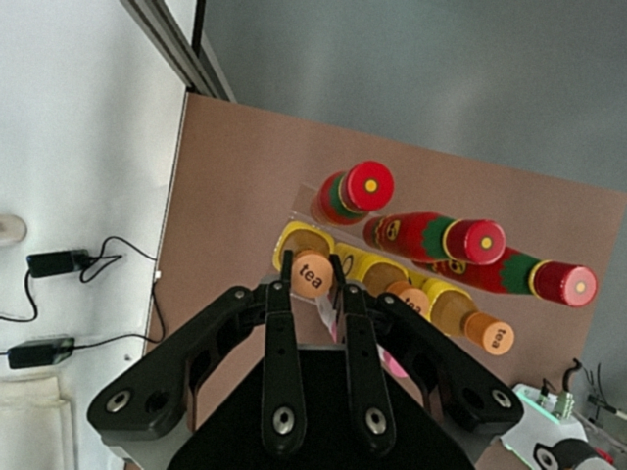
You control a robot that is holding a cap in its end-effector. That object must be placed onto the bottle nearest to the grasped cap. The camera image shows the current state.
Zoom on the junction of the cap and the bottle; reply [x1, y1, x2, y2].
[270, 220, 370, 320]
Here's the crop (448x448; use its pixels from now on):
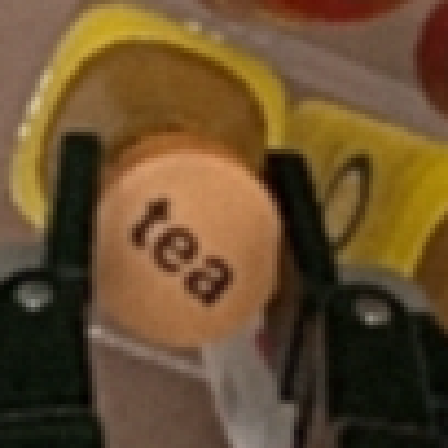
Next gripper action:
Move the cap 1.5 mm left and 4.1 mm up in the image. Then slide it straight on.
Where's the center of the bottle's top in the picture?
(168,194)
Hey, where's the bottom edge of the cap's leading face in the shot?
(177,306)
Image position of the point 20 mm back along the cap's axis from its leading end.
(186,248)
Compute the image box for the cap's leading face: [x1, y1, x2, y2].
[89, 132, 264, 306]
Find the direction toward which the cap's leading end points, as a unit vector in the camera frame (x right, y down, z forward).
[-0.09, -0.04, 1.00]
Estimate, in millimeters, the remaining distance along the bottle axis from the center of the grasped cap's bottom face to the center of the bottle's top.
Hard to tell when looking along the axis: about 0 to 14 mm. A look from the side would help.
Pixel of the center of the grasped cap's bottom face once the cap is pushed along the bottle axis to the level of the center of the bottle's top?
(176,216)
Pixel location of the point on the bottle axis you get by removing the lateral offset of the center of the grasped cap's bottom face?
(169,197)
